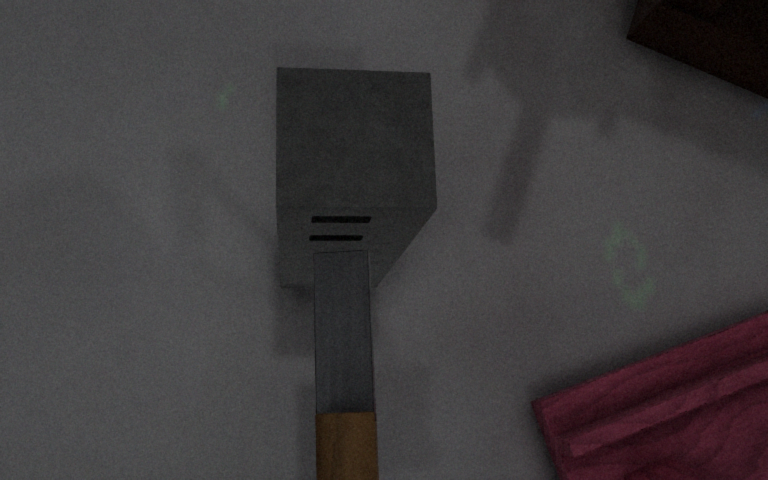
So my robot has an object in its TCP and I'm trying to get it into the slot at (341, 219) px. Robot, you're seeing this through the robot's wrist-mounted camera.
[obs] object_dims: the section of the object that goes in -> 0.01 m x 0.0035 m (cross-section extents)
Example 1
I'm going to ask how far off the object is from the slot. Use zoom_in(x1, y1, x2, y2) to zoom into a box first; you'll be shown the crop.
zoom_in(180, 180, 480, 480)
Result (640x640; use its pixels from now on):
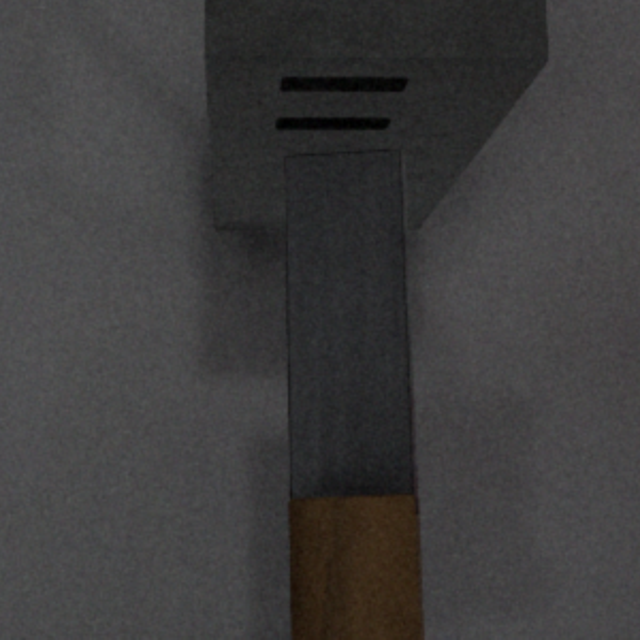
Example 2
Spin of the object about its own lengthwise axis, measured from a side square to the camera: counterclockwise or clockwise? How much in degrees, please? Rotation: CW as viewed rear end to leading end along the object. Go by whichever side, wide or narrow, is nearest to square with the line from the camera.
Counterclockwise, 7.6°
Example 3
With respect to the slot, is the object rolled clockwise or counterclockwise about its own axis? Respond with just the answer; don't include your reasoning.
Counterclockwise
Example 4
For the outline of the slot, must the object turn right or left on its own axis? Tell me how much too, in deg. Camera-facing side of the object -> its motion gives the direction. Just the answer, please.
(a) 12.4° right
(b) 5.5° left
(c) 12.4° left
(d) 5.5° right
a
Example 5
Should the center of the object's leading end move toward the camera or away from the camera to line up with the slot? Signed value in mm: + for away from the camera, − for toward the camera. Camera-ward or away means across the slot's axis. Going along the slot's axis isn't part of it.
6.1
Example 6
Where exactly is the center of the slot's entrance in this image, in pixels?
(344, 84)
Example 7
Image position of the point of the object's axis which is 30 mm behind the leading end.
(355, 520)
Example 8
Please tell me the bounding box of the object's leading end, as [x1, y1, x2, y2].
[282, 147, 405, 163]
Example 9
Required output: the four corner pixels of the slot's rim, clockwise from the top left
(281, 76), (410, 77), (403, 91), (279, 91)
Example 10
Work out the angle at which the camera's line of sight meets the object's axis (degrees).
77.4°
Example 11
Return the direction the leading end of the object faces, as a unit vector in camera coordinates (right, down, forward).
[-0.04, -0.97, 0.23]
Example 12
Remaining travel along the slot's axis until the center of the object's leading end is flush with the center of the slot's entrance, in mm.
7.9 mm
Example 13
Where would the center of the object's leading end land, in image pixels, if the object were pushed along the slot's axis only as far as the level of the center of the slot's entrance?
(342, 66)
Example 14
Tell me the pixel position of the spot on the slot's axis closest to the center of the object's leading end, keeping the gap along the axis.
(345, 170)
